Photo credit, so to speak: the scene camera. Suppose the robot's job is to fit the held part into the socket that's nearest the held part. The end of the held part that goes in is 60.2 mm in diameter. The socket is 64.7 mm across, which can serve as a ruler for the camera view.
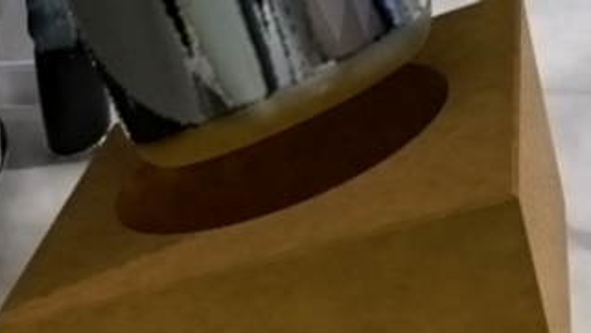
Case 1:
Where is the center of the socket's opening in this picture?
(272, 145)
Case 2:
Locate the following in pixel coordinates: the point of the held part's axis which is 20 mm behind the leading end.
(247, 2)
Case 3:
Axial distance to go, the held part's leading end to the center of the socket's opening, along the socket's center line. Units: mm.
5.3 mm
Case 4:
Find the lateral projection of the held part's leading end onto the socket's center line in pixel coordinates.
(264, 119)
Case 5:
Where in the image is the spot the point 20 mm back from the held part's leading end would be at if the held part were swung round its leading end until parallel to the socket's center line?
(253, 2)
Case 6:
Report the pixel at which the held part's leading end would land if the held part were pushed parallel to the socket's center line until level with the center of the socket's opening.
(294, 133)
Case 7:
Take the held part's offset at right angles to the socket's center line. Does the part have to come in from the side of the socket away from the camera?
Yes
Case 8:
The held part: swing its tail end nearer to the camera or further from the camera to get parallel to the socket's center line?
Nearer
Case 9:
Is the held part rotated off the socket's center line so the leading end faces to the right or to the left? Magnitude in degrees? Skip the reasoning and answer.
Right, 3°
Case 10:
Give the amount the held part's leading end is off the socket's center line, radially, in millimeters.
4.8 mm
